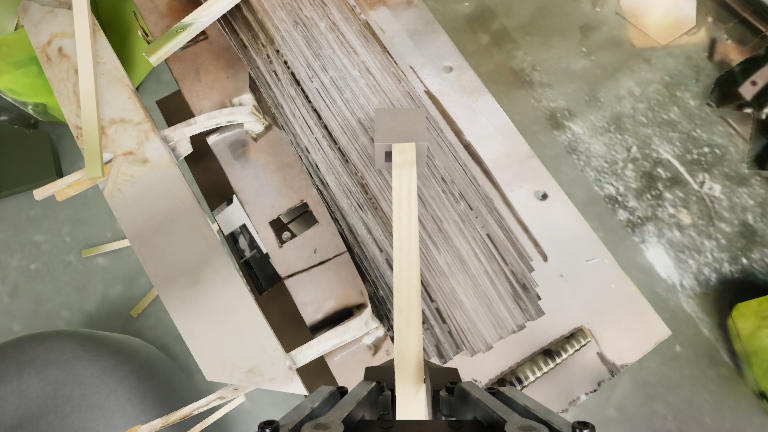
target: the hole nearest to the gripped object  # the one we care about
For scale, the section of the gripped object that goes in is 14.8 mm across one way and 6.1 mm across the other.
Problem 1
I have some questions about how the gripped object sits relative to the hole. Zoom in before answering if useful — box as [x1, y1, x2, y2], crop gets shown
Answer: [340, 100, 470, 230]
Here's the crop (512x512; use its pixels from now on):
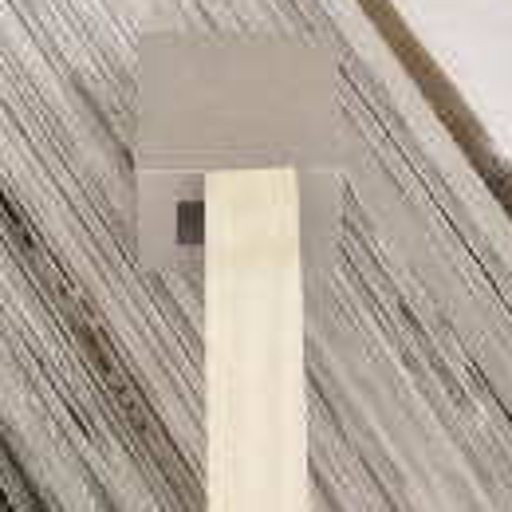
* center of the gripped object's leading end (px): (251,180)
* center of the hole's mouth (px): (231,223)
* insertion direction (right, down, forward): [0.00, -0.79, 0.61]
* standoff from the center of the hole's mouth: 2.9 mm
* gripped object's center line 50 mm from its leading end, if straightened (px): (259,426)

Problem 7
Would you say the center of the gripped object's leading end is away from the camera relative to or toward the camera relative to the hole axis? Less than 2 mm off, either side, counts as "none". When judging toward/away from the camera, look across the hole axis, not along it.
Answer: toward

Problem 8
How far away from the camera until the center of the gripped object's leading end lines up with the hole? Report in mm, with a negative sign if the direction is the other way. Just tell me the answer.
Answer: 12.2

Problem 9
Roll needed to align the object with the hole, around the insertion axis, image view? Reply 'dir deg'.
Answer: cw 7

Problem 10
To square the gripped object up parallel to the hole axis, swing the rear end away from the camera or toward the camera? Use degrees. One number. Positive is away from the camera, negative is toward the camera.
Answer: -12
